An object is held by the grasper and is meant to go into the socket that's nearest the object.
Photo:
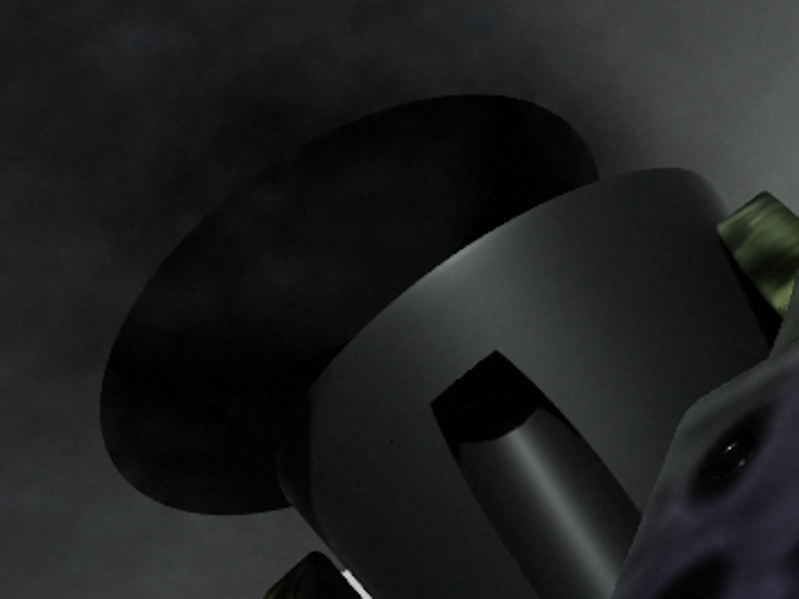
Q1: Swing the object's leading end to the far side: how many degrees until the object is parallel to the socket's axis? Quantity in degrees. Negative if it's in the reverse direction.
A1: 9

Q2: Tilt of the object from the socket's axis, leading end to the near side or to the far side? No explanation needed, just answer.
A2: Near side

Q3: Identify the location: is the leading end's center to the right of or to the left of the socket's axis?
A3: Right

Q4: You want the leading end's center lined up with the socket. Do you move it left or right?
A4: Left

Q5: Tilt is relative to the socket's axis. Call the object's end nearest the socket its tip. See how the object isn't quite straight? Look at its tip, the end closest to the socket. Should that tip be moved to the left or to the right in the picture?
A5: Left

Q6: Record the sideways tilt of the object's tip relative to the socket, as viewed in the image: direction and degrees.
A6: Right, 4°

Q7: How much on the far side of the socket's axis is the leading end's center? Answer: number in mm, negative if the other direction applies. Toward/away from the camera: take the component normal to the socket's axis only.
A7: 8.8

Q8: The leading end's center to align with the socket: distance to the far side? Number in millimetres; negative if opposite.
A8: -8.8
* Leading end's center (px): (519, 349)
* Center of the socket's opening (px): (384, 320)
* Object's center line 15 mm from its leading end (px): (587, 451)
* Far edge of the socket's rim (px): (466, 418)
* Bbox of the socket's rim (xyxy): [99, 94, 601, 514]
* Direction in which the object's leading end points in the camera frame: [-0.55, -0.68, 0.49]
